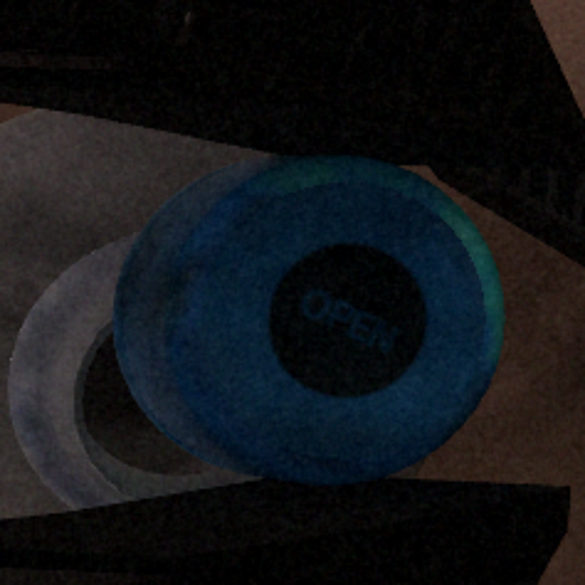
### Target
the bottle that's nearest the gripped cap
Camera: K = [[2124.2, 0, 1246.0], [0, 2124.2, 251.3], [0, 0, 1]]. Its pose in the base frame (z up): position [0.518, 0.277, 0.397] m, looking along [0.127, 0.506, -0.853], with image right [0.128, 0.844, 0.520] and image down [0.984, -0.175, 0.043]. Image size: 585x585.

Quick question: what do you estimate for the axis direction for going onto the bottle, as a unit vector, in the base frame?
[0.00, 0.00, -1.00]
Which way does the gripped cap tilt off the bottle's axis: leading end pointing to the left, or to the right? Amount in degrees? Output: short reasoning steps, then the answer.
Leading end at (286, 316)
10 mm back along its center line: (322, 318)
If it were straight, that would be at (301, 323)
The difference has a component of 21.7 px to the right
At about 11.65 px/mm, that's 21.7 / 11.65 = 1.9 mm
Its rear end leans asin(1.9 / 10) = 11° that way, so its leading end points to the left
So: 11° left
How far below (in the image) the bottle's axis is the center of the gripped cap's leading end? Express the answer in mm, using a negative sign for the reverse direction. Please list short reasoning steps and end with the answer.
Leading end at (286, 316), bottle at (205, 398)
Gap along the axis ≈ 10.9 mm
Pushed straight on, it lands at (272, 308)
Its miss has a component of 86.6 px toward the top of the picture
Scale that way ≈ 9.92 px/mm
Offset = 86.6 / 9.92 = 8.7 mm
So: -8.7
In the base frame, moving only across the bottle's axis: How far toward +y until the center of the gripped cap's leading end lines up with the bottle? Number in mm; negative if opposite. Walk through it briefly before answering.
Move to the right ≈ -6.3 mm, along [0.15, 0.99, 0.00]
Move toward the bottom of the picture ≈ 8.7 mm, along [0.99, -0.15, 0.00]
y: -6.3 × 0.99 + 8.7 × -0.15 = -7.5 mm
So: -7.5
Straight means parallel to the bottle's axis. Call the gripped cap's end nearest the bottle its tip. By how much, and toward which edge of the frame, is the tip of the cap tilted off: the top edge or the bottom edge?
2° toward the bottom edge
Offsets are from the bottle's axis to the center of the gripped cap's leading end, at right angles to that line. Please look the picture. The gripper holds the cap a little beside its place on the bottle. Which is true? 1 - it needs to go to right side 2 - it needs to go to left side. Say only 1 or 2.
2
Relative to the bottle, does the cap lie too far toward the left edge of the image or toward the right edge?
It lies too far toward the right edge.
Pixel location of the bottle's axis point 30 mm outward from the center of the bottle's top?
(240, 433)
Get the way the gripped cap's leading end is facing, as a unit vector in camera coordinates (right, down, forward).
[-0.67, 0.00, 0.74]
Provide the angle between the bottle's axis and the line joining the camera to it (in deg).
8
